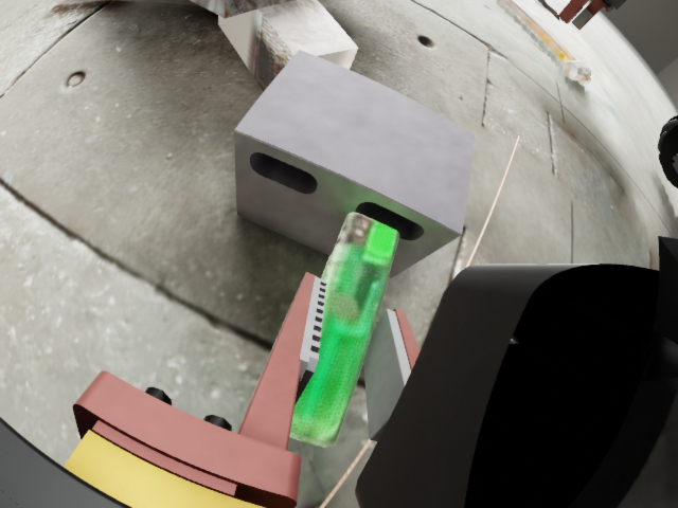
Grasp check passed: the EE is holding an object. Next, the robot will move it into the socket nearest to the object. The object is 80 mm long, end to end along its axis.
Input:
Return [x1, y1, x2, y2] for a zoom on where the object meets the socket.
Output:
[180, 140, 470, 430]
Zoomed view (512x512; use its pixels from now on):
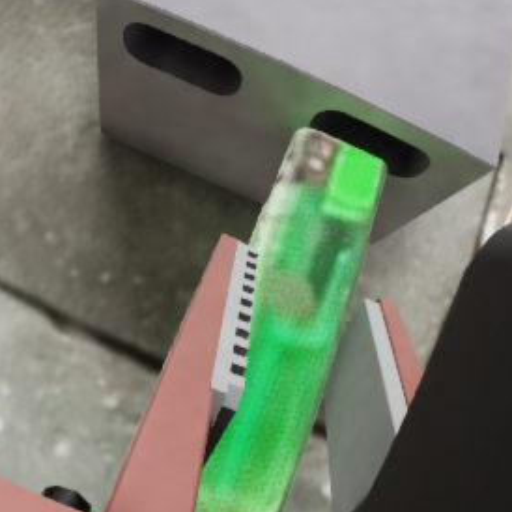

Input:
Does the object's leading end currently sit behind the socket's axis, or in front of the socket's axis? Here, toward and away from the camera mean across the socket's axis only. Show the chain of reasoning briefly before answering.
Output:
Leading end at (339, 153), socket at (369, 145)
Gap along the axis ≈ 0.2 mm
Pushed straight in, it lands at (340, 152)
Its miss has a component of 16.0 px away from the viewer
Scale that way ≈ 2.39 px/mm
Offset = 16.0 / 2.39 = 6.7 mm
=> Behind

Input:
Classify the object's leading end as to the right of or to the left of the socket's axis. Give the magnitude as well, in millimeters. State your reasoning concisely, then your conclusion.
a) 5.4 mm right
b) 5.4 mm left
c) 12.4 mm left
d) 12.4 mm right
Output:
Leading end at (339, 153), socket at (369, 145)
Gap along the axis ≈ 0.2 mm
Pushed straight in, it lands at (340, 152)
Its miss has a component of 25.6 px to the left
Scale that way ≈ 4.73 px/mm
Offset = 25.6 / 4.73 = 5.4 mm
=> b

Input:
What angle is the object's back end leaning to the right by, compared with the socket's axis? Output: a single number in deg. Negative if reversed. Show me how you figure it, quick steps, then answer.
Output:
Leading end at (339, 153)
50 mm back along its center line: (264, 378)
If it were straight, that would be at (262, 377)
The difference has a component of 2.5 px to the right
At about 5.34 px/mm, that's 2.5 / 5.34 = 0.5 mm
Its back end leans asin(0.5 / 50) = 1° that way, so its leading end points to the left
=> 1

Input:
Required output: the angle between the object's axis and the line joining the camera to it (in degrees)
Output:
61°

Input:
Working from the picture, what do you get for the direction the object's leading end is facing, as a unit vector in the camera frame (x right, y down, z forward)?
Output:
[0.32, -0.87, 0.38]

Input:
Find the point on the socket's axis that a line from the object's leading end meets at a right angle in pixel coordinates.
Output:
(369, 146)
